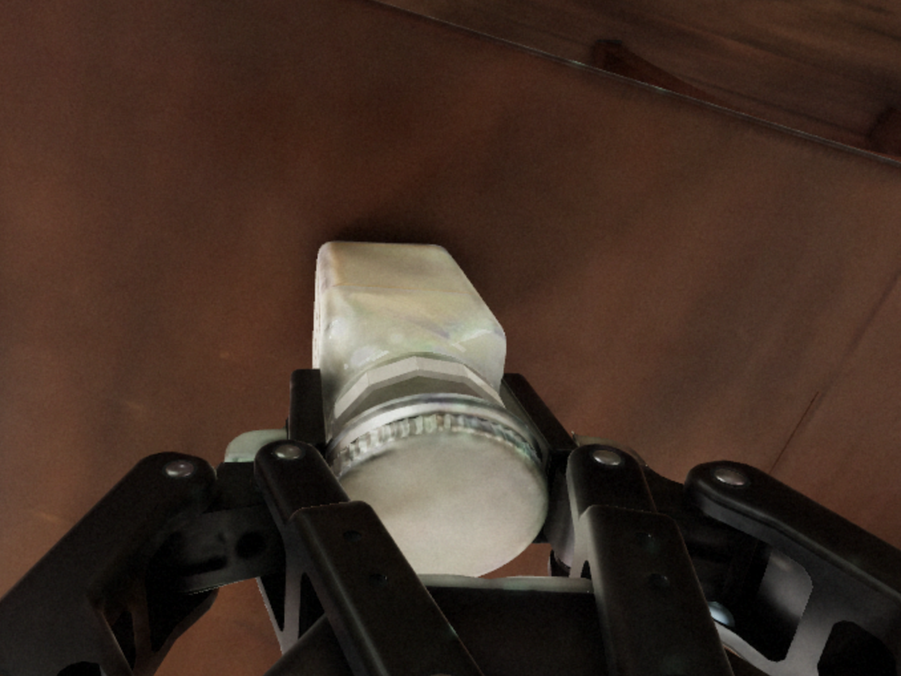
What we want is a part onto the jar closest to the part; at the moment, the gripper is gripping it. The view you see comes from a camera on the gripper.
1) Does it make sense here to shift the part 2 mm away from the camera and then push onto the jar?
Not yet. That move goes the wrong way. Tilt the part's rear end 3.9° right and 12.3° toward the camera, pivoting on its leading end. Shift the part 2 mm toward the camera. Then slide it straight on.
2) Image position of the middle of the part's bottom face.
(427, 478)
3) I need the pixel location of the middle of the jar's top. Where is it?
(421, 455)
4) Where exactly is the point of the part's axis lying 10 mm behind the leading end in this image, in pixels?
(434, 516)
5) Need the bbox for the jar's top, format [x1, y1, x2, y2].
[328, 370, 514, 532]
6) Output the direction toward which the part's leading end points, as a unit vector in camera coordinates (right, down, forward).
[0.02, -0.57, 0.82]
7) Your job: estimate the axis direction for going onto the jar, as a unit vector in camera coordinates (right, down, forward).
[0.02, -0.37, 0.93]
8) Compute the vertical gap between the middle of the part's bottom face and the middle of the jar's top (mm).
6 mm
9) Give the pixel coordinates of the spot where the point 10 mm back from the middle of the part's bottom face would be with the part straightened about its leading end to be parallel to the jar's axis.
(435, 507)
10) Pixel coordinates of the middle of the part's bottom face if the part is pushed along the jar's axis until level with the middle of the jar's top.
(422, 463)
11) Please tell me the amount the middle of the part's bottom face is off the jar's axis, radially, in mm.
2 mm
